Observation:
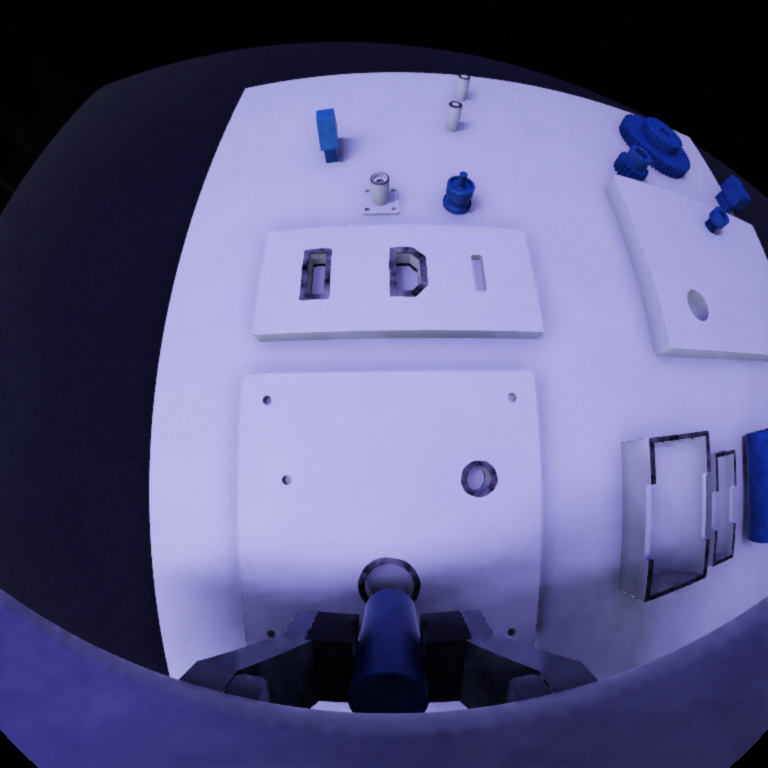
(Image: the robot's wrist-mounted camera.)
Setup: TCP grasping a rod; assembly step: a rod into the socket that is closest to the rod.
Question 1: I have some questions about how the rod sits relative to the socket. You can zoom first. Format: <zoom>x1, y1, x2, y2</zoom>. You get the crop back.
<zoom>300, 540, 480, 720</zoom>
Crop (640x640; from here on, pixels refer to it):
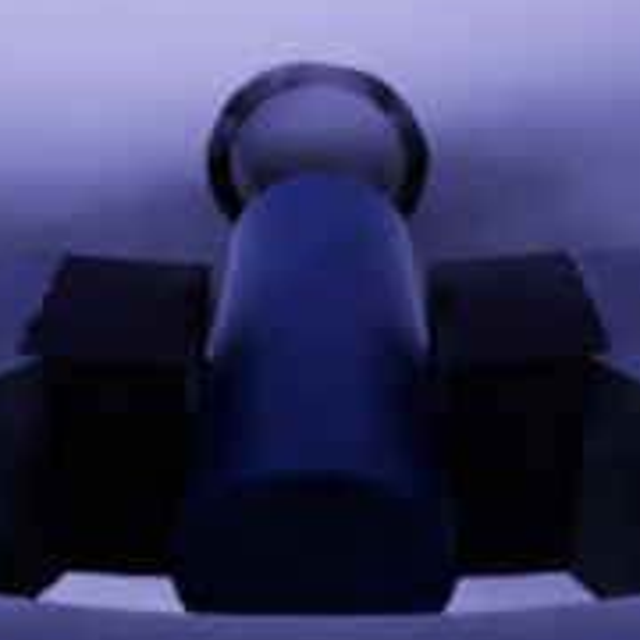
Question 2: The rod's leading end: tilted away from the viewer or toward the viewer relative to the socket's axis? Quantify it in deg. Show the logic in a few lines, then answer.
If it were straight, the rod would be seen about 23° from end-on
It's seen about 24° from end-on
Its rear end leans 24 - 23 = 1° away from the viewer, so its leading end points toward the viewer
Answer: 1 deg toward
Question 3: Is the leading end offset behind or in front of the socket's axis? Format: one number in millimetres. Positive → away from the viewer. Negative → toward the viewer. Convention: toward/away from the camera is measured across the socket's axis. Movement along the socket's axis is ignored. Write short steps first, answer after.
Leading end at (320, 248), socket at (317, 165)
Gap along the axis ≈ 13.4 mm
Pushed straight in, it lands at (321, 196)
Its miss has a component of 31.2 px away from the viewer
Scale that way ≈ 9.03 px/mm
Offset = 31.2 / 9.03 = 3.5 mm
Answer: 3.5
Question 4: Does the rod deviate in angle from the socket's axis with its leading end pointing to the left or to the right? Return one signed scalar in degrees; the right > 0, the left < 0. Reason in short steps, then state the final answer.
Leading end at (320, 248)
30 mm back along its center line: (317, 416)
If it were straight, that would be at (320, 411)
The difference has a component of 2.8 px to the left
At about 15.03 px/mm, that's 2.8 / 15.03 = 0.2 mm
Its rear end leans asin(0.2 / 30) = 0° that way
Answer: 0
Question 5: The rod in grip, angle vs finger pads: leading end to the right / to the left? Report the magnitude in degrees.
0 deg
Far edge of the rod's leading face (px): (320, 321)
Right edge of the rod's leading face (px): (409, 247)
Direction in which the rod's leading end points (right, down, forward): [0.02, 0.21, 0.98]
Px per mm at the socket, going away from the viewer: 9.1
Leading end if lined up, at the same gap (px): (317, 214)
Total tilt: 1 deg
